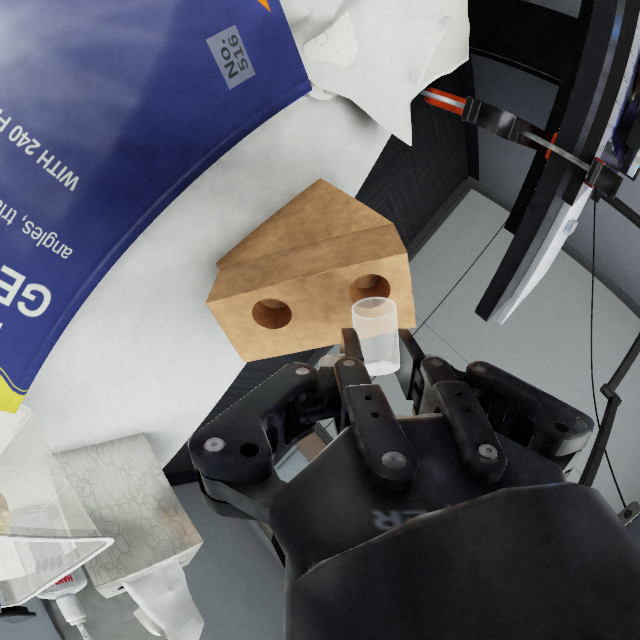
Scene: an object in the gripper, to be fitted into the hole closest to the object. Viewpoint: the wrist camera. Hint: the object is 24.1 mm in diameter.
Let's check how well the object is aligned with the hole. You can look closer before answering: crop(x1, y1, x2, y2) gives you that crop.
crop(290, 240, 450, 400)
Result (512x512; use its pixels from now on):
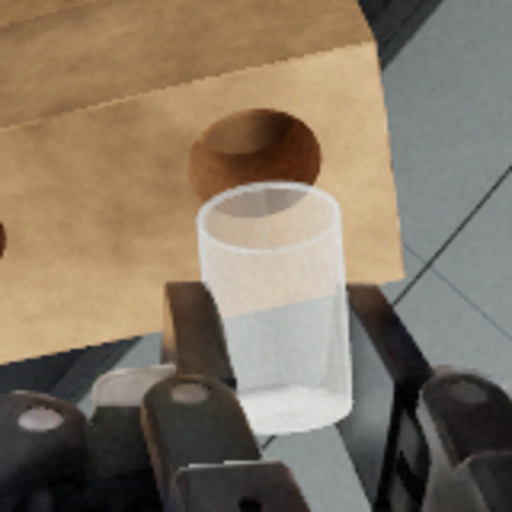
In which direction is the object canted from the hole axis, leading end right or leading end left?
right
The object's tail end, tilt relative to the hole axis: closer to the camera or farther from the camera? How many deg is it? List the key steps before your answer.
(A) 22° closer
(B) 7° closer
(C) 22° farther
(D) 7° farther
If it were straight, the object would be seen about 40° from end-on
It's seen about 62° from end-on
Its tail end leans 62 - 40 = 22° farther from the camera, so its leading end points closer to the camera
=> C
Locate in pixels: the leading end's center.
(268, 217)
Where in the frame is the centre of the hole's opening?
(254, 165)
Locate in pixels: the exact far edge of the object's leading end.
(278, 249)
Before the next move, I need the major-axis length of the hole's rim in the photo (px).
136 px
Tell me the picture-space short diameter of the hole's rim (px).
108 px
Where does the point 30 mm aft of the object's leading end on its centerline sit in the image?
(280, 388)
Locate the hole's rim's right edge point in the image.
(321, 151)
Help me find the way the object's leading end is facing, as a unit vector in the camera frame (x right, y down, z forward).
[0.01, -0.89, 0.45]
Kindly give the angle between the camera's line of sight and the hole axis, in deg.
38°
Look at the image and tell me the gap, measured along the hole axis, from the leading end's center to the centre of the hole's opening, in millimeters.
17.5 mm
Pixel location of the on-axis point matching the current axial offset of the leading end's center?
(268, 227)
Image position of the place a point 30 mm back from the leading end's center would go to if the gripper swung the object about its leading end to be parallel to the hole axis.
(295, 348)
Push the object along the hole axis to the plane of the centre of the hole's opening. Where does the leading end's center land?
(254, 155)
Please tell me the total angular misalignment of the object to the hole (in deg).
22°
